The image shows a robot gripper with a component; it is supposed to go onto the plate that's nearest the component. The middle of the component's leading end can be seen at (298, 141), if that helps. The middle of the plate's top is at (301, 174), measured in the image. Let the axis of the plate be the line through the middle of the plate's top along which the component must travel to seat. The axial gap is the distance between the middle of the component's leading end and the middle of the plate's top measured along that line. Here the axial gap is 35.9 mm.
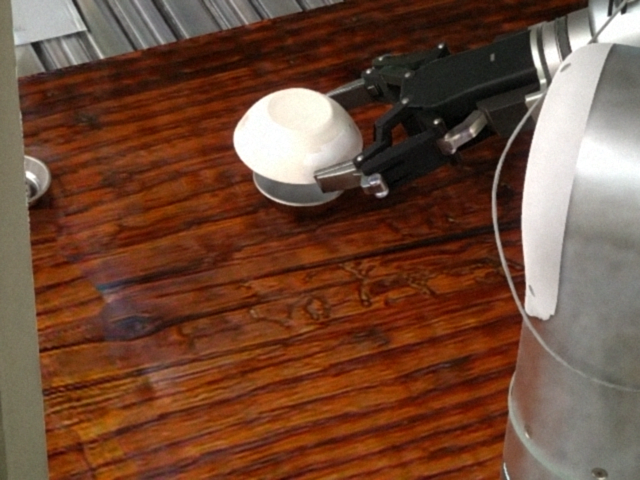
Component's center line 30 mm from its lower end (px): (298, 111)
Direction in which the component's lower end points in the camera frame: [-0.03, 0.72, 0.69]
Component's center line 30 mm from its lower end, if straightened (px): (299, 110)
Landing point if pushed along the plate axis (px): (297, 177)

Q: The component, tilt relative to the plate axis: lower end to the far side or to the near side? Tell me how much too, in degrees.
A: Far side, 2.7°

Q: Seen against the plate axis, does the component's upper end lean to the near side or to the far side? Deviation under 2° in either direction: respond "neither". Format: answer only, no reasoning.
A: Near side

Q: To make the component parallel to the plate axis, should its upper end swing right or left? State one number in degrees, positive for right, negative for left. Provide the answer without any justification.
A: +0.3

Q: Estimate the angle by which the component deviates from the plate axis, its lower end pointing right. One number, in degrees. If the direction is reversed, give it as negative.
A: +0.3

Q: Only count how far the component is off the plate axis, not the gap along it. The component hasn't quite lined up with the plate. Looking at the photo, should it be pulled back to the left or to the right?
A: It should be pulled back to the right.

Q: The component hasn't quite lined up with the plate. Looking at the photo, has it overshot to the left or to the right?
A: It has overshot to the left.

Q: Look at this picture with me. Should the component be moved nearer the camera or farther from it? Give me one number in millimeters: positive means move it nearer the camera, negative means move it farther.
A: -4.2 mm

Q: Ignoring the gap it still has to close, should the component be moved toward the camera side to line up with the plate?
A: No
